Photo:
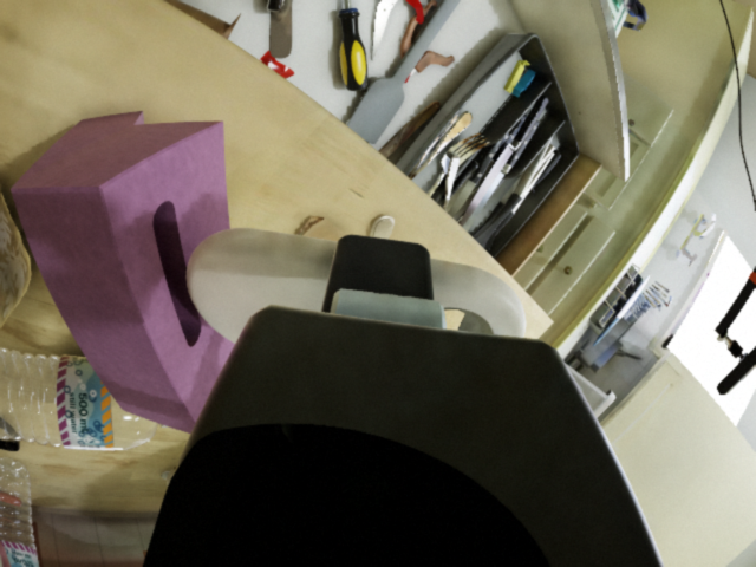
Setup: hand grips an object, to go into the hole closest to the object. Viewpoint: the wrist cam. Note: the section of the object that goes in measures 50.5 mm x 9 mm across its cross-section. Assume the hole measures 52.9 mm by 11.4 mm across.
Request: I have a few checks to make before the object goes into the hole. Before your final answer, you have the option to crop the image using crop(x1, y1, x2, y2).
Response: crop(40, 80, 340, 380)
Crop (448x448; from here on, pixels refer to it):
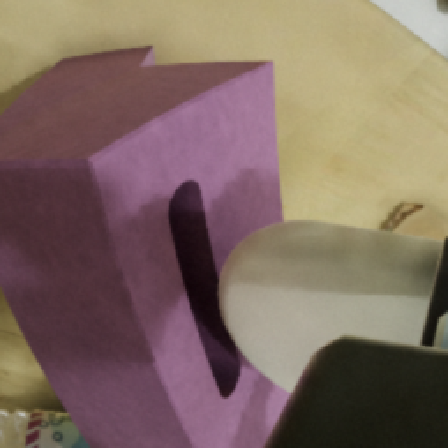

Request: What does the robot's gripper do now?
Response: Swing the object's back end 3° up in the image, pivoting on its leading end. Turn it 6° clockwise, as seen from its back end. Move the object 5.2 mm towards the camera. Then slide it straight in.
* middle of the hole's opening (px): (207, 302)
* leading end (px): (225, 308)
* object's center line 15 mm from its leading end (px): (284, 321)
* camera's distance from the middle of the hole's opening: 10.8 cm
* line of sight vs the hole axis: 59°
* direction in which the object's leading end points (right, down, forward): [-0.98, -0.18, 0.00]
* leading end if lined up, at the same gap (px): (214, 303)
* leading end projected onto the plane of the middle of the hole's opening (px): (218, 307)
